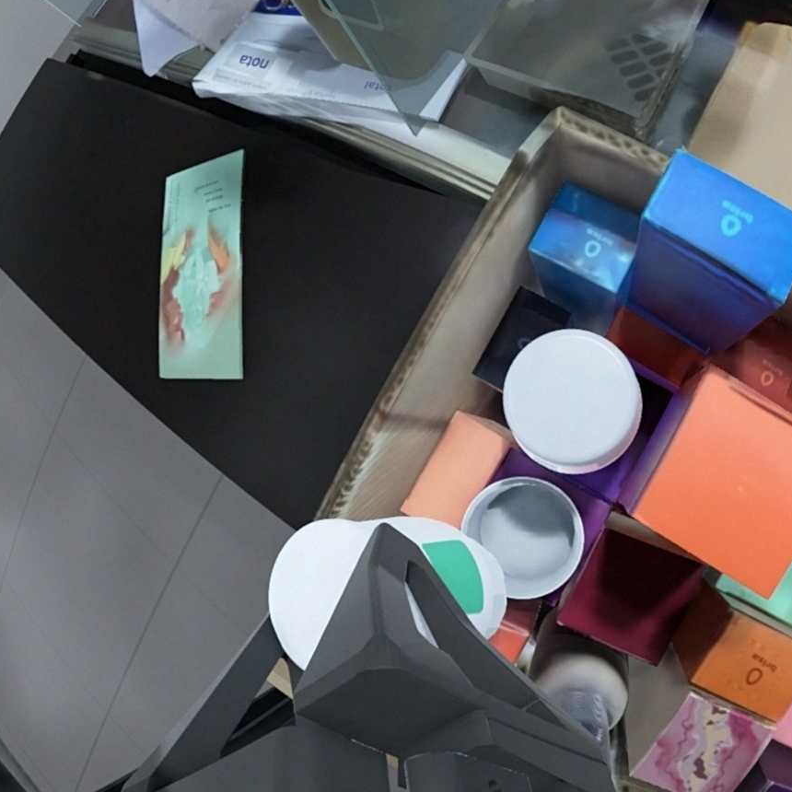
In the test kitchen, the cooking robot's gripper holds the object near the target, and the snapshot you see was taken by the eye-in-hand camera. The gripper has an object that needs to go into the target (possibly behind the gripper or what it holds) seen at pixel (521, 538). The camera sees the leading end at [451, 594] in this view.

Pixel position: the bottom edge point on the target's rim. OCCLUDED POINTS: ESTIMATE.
[520, 593]
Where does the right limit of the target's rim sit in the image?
[577, 539]
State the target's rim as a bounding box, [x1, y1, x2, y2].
[465, 483, 576, 593]
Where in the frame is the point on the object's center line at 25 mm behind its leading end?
[415, 596]
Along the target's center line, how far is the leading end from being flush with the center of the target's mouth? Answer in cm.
Can't tell exactly when looking along the axis: about 2 to 4.6 cm. A look from the side would help.
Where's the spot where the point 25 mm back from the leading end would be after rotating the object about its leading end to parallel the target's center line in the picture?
[432, 611]
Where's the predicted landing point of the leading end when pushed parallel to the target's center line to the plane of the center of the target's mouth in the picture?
[471, 574]
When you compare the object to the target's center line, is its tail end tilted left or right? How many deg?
15.0° left
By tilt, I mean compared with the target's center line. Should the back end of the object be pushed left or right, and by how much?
Right, 15.0°
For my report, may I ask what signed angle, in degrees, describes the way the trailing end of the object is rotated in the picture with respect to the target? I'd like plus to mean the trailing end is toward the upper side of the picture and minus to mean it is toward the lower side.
+10.5°
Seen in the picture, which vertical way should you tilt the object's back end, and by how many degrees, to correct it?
Down, 10.5°
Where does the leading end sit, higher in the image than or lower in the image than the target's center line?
lower
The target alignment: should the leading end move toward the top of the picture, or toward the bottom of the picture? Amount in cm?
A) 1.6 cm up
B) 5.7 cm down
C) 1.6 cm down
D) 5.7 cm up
A
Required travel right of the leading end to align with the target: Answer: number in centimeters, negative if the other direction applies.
2.2
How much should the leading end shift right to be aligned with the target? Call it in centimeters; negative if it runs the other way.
2.2
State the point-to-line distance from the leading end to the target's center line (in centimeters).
2.7
